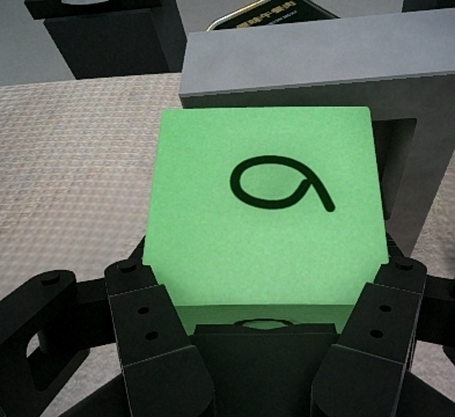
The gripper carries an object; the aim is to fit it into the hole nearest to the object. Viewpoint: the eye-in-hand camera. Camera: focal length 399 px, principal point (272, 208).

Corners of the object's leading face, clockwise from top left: (160, 104), (369, 104), (339, 197), (195, 197)
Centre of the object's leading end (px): (266, 159)
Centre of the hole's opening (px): (321, 183)
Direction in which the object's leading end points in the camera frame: [0.00, -0.90, 0.43]
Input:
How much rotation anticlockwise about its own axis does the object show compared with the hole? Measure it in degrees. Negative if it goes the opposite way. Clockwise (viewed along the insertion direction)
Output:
-5
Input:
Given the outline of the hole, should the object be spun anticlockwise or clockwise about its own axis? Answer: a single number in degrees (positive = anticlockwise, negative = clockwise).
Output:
5
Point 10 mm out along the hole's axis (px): (323, 200)
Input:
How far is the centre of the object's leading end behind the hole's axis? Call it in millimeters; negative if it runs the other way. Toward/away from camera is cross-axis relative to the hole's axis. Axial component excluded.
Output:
-26.6
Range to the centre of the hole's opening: 19.2 cm
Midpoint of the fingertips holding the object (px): (267, 241)
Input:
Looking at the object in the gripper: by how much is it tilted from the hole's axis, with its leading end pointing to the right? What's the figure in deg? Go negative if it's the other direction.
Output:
2
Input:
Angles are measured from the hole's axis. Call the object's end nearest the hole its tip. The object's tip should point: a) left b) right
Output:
a
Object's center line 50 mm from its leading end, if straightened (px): (268, 267)
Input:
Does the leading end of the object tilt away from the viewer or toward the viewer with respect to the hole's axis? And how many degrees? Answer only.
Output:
Toward, 10°
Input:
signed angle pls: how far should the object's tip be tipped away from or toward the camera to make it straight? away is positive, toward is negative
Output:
+10°
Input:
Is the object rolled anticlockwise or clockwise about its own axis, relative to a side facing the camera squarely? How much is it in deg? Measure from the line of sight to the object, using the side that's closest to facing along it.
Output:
Anticlockwise, 1°
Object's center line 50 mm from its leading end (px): (266, 276)
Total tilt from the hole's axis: 10°
